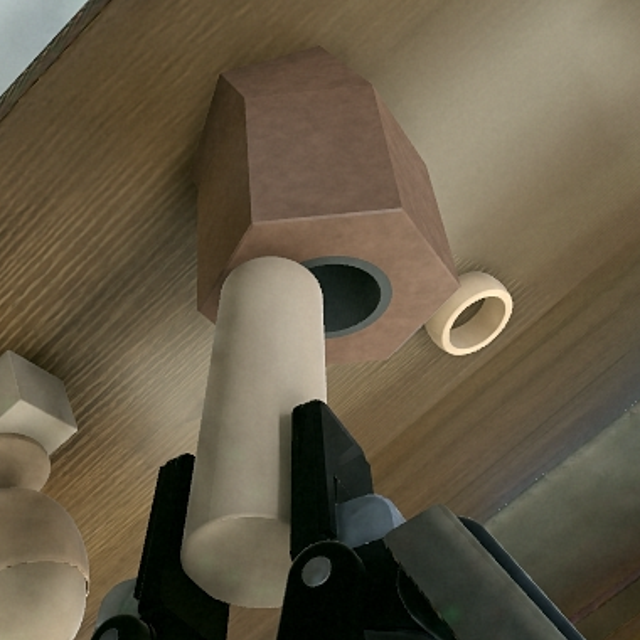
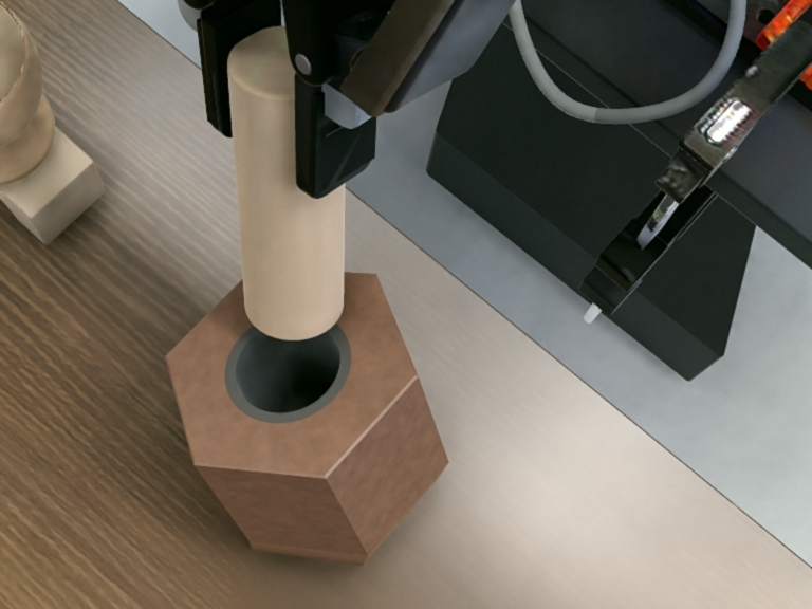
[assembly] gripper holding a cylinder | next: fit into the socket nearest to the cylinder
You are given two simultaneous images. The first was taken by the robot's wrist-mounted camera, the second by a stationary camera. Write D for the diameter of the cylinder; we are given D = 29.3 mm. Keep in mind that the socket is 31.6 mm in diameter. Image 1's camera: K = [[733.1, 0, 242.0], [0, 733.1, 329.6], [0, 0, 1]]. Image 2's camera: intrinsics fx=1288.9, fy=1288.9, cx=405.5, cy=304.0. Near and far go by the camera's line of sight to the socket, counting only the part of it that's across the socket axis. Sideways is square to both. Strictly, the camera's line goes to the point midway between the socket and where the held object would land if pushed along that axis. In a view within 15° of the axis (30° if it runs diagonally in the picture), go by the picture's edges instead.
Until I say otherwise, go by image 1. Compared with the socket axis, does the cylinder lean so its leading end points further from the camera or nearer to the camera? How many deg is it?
further, 15°
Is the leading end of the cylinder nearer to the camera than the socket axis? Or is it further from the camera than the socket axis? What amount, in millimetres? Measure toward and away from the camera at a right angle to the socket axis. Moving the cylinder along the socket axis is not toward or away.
nearer, 8 mm
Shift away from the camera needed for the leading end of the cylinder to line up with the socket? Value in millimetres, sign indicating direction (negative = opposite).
8
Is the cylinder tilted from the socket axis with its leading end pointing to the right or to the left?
right
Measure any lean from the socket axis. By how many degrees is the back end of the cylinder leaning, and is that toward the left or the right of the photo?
3°, toward the left.
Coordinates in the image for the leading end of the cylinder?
(271, 298)
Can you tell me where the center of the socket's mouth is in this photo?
(327, 300)
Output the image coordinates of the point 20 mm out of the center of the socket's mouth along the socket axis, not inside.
(335, 354)
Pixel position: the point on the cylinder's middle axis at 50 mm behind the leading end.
(264, 419)
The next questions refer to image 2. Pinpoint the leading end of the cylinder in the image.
(294, 304)
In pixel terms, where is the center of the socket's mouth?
(287, 365)
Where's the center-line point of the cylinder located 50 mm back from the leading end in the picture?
(290, 180)
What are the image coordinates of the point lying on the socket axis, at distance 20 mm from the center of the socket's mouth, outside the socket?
(268, 329)
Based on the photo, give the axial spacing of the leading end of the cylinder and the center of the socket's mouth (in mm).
4 mm
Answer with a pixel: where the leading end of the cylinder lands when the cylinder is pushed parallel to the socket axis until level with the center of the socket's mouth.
(297, 312)
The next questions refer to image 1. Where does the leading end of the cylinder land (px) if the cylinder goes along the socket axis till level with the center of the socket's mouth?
(270, 287)
